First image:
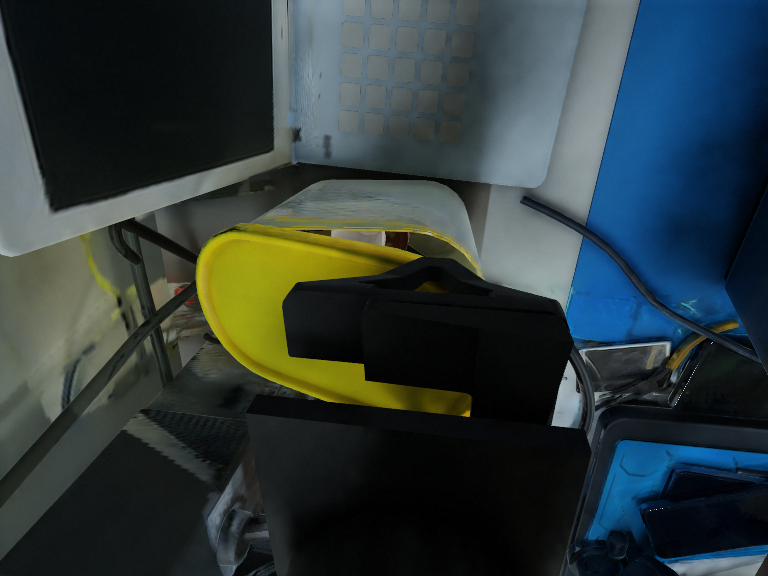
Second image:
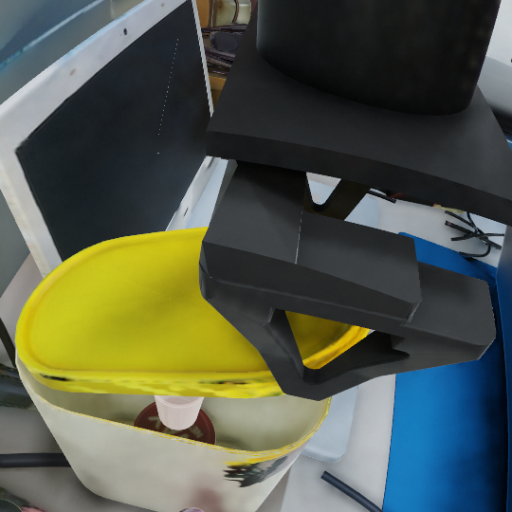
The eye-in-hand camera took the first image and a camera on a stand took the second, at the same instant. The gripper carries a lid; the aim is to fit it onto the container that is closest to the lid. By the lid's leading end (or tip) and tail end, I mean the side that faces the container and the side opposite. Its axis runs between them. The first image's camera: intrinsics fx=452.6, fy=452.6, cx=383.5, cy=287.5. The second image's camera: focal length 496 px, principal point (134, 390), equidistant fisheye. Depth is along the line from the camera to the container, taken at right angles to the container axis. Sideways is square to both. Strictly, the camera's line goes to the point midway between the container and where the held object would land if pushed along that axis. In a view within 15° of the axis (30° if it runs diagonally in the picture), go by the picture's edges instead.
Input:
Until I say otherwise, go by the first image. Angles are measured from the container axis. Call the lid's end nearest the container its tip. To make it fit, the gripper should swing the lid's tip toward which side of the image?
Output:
Left
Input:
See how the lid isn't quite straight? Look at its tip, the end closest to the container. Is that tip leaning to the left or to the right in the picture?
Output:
Right
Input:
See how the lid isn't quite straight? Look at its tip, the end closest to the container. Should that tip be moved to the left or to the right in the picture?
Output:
Left
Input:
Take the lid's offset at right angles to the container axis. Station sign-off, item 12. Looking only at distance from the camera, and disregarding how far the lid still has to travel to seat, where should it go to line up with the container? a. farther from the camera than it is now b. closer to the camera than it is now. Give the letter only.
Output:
a
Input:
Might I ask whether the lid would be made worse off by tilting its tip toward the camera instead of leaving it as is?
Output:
Yes
